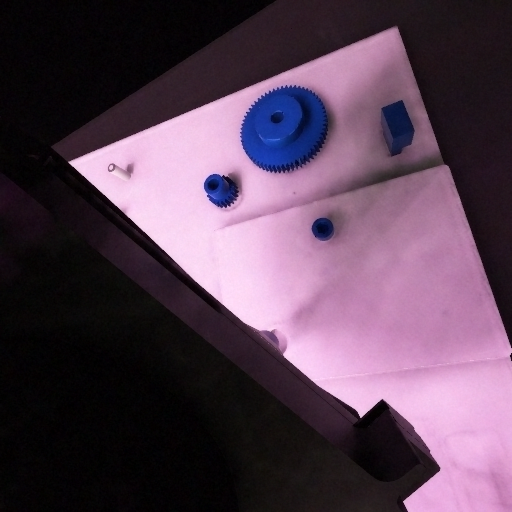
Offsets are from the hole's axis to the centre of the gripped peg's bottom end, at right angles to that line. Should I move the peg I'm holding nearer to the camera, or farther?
I should move it farther.
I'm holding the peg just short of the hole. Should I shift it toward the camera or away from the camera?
I should shift it away from the camera.
